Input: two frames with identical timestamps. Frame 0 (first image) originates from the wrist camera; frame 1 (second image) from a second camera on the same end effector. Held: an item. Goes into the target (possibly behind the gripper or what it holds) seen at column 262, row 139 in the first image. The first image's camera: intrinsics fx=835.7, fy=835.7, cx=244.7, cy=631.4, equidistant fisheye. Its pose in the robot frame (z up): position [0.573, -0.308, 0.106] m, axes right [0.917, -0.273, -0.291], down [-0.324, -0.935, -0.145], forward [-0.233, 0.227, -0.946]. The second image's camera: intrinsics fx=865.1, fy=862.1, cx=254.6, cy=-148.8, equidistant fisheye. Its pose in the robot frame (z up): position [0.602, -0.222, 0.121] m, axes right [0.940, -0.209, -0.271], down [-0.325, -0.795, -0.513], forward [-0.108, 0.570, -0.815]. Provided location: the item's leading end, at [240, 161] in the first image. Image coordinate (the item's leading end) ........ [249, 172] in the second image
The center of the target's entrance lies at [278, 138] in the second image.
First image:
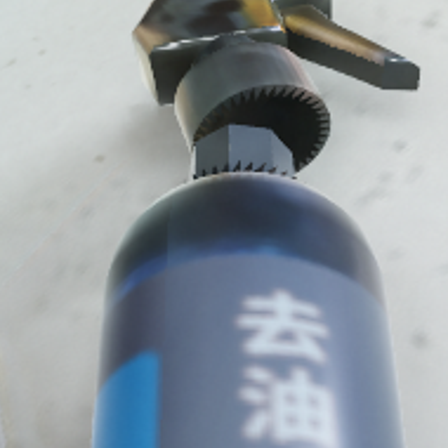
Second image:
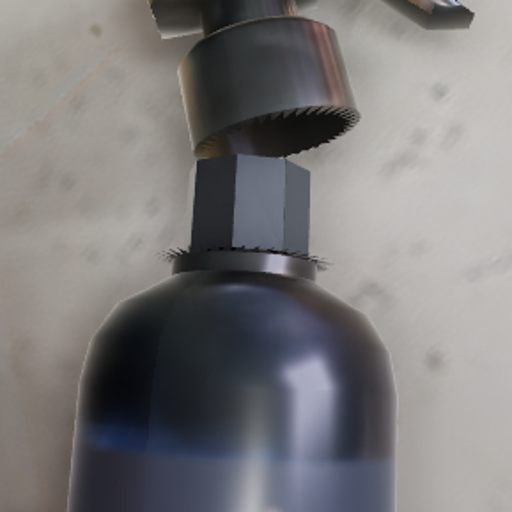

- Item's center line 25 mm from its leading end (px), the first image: [242, 249]
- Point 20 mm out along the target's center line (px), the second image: [304, 247]
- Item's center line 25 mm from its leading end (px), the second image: [242, 315]
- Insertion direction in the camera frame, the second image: [-0.21, -0.79, 0.57]
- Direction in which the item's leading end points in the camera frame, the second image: [0.04, -0.78, 0.62]
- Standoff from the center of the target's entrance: 5 mm
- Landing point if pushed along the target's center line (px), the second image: [243, 145]
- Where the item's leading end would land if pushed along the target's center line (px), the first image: [233, 145]
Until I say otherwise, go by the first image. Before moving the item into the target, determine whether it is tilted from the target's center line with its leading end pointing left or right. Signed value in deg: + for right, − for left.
13
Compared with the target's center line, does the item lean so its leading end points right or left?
Right
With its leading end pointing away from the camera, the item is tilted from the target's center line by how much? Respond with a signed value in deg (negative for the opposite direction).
7
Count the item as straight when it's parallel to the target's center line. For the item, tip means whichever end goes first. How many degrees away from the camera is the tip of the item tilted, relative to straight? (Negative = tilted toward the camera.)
7°
